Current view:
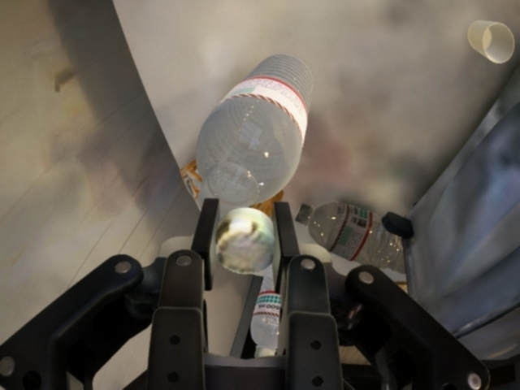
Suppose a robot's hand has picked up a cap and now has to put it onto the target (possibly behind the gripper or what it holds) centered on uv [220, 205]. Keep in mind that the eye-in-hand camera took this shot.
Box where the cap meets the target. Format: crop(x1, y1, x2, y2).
crop(160, 150, 320, 310)
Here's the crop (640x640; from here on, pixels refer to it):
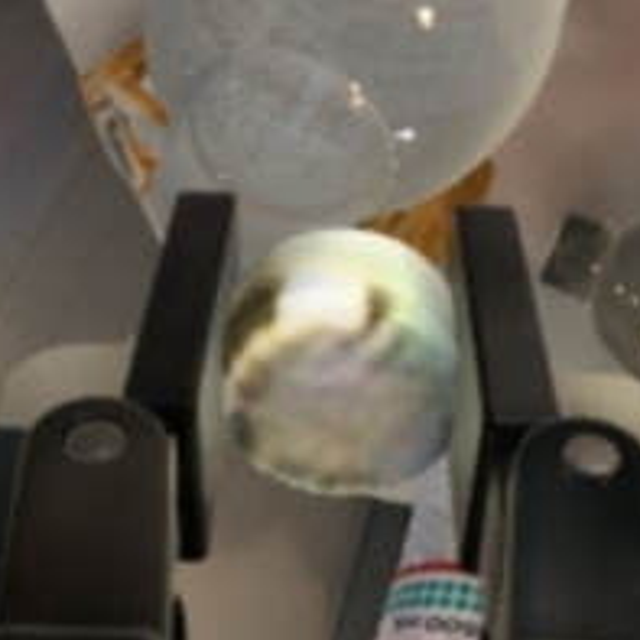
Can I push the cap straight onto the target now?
Not yet. Swing the cap's back end 7° to the left and 23° away from the viewer, pivoting on its leading end. Shift the cap 15.7 mm to the left and 2.6 mm toward the viewer. Then slide it straight on.
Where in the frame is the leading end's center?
(342, 334)
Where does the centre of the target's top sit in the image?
(243, 221)
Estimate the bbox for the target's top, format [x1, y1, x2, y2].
[149, 141, 341, 291]
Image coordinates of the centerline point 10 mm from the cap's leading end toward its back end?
(340, 384)
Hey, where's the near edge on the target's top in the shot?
(265, 153)
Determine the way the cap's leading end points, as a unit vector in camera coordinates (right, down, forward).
[-0.03, -0.40, 0.91]
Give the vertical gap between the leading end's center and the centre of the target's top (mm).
7.7
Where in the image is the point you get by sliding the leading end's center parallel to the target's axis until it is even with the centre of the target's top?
(360, 285)
